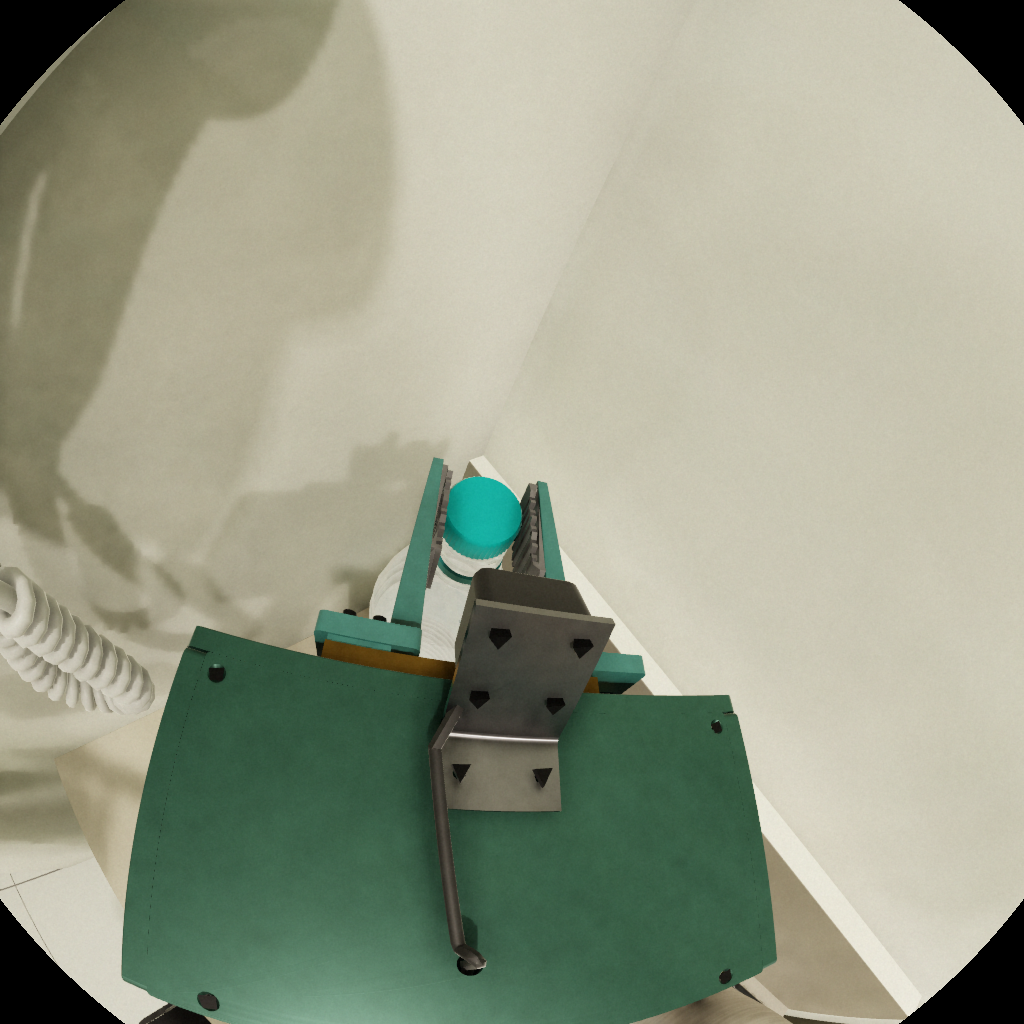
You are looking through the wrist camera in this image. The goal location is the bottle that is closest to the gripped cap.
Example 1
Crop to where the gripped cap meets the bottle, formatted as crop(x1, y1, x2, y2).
crop(410, 460, 530, 580)
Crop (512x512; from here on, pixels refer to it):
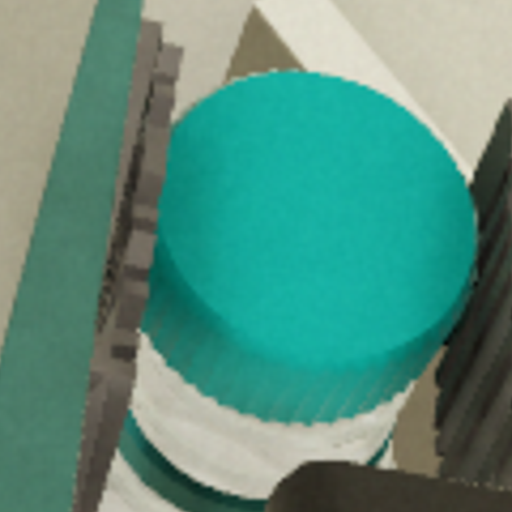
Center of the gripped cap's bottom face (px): x=288, y=270
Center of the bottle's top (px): x=284, y=317
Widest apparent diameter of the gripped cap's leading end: 338 px
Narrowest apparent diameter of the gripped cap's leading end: 290 px
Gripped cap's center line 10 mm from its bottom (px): x=313, y=219
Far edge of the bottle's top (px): x=332, y=215
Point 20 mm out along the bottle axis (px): x=344, y=191
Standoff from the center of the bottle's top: 0.4 cm
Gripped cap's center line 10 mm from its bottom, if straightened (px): x=317, y=207
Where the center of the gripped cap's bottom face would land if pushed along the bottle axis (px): x=278, y=290

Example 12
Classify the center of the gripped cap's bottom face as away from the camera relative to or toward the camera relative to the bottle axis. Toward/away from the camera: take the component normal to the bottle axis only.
Away

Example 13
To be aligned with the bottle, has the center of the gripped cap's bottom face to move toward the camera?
Yes

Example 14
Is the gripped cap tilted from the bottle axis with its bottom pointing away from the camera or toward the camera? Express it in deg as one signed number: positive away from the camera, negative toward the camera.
8

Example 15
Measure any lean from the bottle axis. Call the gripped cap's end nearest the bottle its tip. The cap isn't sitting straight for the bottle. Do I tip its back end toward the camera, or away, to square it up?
Away
